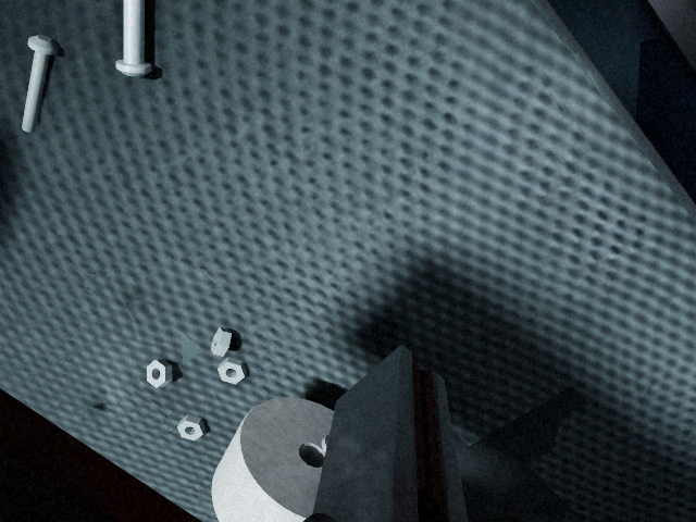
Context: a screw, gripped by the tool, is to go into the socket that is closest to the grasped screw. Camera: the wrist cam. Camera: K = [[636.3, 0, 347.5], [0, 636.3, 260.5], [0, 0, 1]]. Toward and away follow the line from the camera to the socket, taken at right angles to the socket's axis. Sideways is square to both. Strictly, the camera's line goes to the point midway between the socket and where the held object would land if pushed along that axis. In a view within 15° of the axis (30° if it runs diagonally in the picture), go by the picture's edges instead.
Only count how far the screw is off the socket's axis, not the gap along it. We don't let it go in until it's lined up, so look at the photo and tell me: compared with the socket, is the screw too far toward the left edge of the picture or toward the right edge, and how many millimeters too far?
Toward the right edge, 2.7 mm
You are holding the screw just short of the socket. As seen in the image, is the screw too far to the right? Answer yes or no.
Yes
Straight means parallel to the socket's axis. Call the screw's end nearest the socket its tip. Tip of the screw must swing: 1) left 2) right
2
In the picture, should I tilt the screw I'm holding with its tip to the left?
No
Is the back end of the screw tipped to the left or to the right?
right
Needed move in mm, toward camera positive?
3.0 mm
